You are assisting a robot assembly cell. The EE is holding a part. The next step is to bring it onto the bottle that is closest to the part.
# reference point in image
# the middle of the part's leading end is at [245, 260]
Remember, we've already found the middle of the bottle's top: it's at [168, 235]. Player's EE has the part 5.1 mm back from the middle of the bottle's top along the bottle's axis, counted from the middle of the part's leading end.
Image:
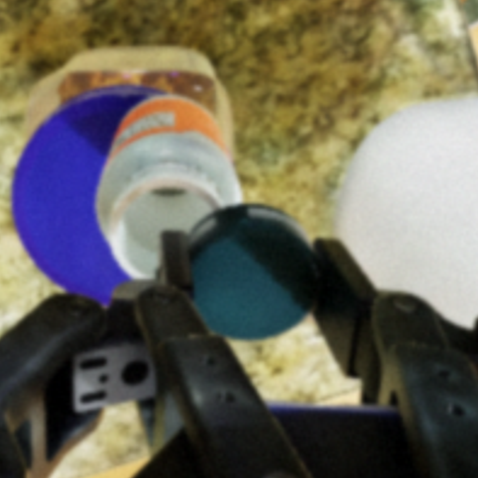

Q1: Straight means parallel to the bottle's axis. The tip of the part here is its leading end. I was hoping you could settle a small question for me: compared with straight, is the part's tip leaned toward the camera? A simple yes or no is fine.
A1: Yes
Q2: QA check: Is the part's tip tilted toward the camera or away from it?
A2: The tip is tilted 8° toward the camera.
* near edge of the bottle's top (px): [159, 179]
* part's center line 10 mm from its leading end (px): [250, 280]
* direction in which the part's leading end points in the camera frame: [0.04, -0.42, 0.91]
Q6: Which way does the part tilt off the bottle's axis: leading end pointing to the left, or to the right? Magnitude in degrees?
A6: 0 degrees
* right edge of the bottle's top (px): [229, 227]
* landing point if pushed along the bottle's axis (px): [242, 252]
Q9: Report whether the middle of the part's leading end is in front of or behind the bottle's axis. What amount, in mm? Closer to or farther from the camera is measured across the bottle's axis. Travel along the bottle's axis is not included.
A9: behind, 8.6 mm
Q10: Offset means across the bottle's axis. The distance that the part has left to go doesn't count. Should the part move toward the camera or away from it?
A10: toward
